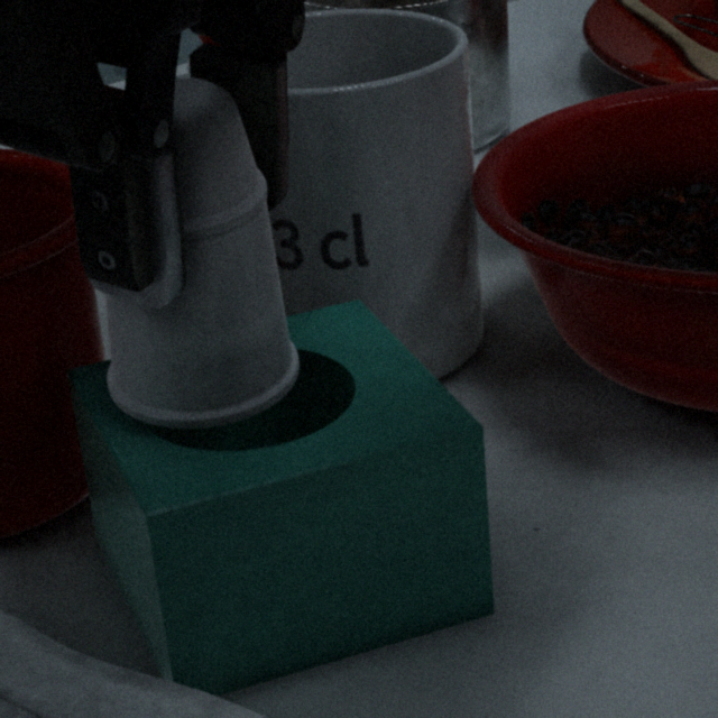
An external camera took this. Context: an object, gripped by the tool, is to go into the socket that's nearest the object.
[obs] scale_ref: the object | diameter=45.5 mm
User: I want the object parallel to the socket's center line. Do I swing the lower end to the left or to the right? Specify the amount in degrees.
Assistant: right, 1°
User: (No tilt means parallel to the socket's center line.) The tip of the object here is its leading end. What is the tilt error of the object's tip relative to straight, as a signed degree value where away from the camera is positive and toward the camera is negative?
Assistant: +6°
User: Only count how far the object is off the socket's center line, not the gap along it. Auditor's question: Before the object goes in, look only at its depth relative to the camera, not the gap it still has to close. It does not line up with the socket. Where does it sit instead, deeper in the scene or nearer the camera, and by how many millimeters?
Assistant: Deeper in the scene, 5.6 mm
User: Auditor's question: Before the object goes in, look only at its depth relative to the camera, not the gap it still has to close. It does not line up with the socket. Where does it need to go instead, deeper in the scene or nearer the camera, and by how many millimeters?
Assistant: Nearer the camera, 5.6 mm
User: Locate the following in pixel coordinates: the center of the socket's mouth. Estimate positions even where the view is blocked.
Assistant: (247, 396)
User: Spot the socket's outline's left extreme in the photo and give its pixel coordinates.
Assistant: (139, 410)
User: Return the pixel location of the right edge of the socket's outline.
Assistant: (354, 381)
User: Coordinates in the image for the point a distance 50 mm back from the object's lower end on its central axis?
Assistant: (180, 187)
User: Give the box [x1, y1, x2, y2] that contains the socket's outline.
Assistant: [139, 347, 354, 451]
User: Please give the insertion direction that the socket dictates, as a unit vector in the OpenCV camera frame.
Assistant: [0.08, 0.89, 0.45]
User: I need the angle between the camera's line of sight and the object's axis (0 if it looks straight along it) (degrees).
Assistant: 57°
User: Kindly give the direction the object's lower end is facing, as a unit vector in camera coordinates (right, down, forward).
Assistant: [0.06, 0.84, 0.54]
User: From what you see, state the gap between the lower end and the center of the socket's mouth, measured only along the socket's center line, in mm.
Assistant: 4.3 mm
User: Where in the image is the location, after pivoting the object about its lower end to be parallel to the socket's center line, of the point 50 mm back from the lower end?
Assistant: (176, 179)
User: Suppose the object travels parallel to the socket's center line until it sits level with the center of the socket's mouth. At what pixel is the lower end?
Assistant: (206, 390)
